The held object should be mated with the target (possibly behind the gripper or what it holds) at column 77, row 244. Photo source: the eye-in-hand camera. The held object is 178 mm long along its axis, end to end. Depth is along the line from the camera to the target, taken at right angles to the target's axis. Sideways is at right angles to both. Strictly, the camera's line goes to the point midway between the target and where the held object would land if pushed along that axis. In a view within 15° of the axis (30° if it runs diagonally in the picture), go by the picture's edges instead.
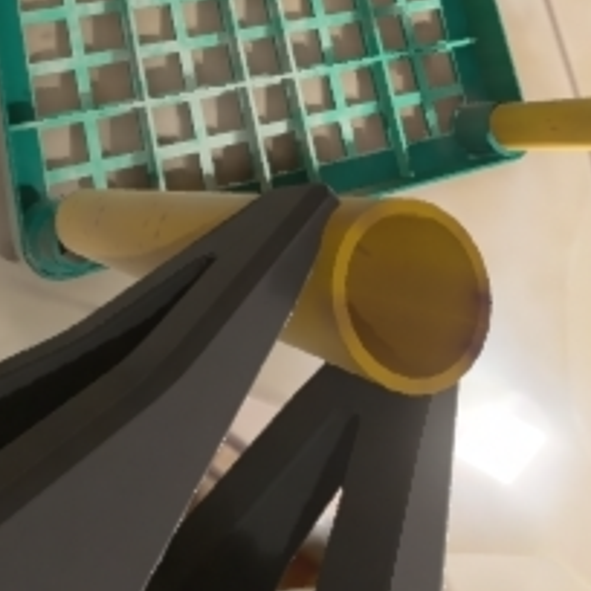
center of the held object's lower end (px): [85, 221]
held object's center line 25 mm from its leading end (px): [103, 224]
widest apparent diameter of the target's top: 53 px
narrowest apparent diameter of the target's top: 47 px
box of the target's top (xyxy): [52, 218, 100, 271]
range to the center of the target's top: 26.9 cm
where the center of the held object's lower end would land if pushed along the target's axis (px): [83, 220]
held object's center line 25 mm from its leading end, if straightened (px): [108, 227]

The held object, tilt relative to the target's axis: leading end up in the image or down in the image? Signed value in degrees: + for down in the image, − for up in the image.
1

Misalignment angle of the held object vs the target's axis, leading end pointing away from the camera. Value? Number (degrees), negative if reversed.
4
